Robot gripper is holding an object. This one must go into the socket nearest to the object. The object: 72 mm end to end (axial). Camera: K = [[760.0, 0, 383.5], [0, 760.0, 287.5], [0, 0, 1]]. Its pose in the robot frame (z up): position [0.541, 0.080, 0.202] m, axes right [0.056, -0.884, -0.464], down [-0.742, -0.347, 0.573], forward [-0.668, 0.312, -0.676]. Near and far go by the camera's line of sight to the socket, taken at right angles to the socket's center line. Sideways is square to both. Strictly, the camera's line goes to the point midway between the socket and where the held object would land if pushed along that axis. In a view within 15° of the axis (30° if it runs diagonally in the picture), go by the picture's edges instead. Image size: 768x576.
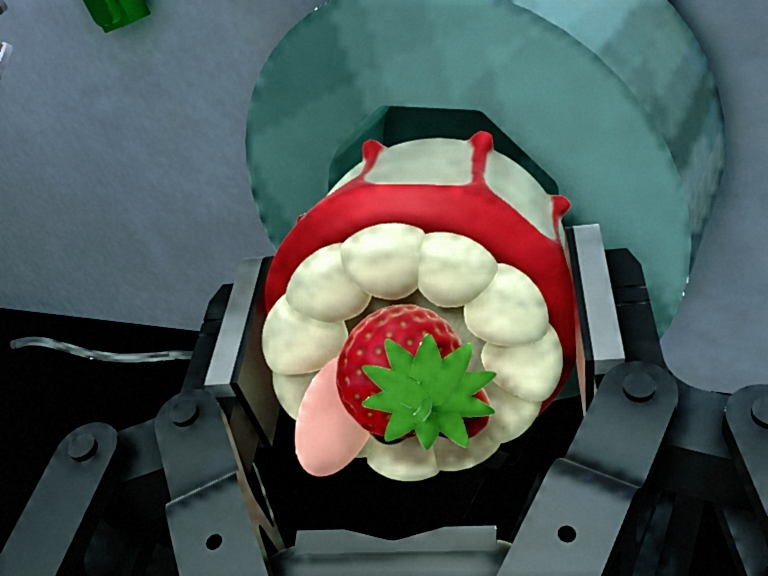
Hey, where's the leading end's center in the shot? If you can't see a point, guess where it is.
(433, 268)
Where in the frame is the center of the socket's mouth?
(439, 227)
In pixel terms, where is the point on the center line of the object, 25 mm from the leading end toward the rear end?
(423, 321)
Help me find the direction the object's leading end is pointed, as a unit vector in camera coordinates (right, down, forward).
[0.14, -0.48, 0.87]
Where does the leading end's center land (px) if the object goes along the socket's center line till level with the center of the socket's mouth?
(466, 224)
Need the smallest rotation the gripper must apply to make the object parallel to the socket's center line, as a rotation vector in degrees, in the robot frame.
[-18, -13, 0]
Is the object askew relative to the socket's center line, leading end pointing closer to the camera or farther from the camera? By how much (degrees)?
19.1° farther
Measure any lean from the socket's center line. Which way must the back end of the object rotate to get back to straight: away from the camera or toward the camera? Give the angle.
Away from the camera, 19.1°
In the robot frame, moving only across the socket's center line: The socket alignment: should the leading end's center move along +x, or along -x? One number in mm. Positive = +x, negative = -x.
-4
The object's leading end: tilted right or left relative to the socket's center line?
Left
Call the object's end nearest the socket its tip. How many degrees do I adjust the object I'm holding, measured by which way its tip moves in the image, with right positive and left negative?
11.4°
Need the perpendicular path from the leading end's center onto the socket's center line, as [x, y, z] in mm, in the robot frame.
[-3.7, 7.2, 0.0]
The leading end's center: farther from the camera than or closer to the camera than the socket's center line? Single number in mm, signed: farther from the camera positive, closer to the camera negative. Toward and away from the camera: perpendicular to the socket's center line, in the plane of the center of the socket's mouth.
-6
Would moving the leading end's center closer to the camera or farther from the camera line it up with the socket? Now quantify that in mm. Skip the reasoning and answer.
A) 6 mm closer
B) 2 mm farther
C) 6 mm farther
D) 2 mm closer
C
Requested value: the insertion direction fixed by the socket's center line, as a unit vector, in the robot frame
[0.00, 0.00, -1.00]
